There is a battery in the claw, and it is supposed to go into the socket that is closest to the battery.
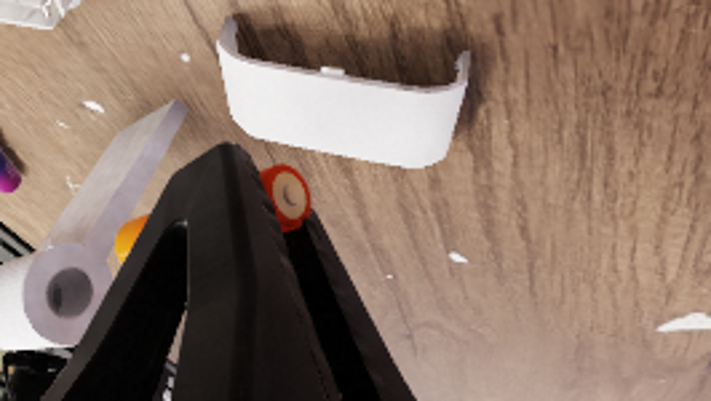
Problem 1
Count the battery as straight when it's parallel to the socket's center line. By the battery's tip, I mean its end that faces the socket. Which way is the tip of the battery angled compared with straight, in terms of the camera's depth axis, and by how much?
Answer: Toward the camera, 6.3°
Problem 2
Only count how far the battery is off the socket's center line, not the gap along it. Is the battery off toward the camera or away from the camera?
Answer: away from the camera
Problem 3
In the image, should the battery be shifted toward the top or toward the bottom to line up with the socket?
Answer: Toward the bottom
